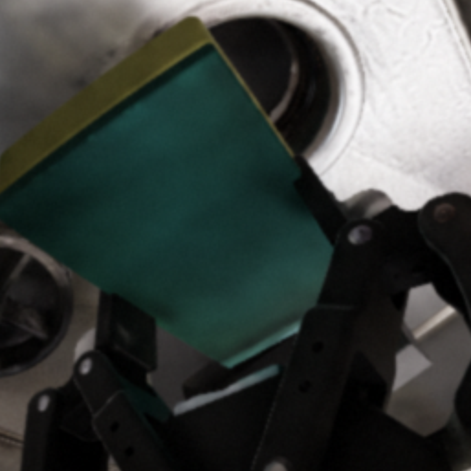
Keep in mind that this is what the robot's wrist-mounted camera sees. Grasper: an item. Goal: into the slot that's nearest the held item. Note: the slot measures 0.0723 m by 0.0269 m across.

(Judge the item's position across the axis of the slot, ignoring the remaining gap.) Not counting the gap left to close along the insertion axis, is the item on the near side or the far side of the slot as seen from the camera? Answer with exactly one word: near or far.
near
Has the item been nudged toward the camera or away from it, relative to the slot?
Toward it
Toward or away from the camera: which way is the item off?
Toward the camera
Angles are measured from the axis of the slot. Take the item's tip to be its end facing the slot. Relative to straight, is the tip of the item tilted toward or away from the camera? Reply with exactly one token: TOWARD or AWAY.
AWAY
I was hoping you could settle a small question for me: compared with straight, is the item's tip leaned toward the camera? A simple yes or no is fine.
No
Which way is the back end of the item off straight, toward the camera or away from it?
Toward the camera, by 7°.
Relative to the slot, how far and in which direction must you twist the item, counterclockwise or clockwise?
Twist it 4° counterclockwise.
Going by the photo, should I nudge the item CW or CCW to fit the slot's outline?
Nudge it 4° CCW.
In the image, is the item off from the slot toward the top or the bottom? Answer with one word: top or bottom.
top
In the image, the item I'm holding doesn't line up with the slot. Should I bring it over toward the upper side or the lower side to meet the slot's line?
lower
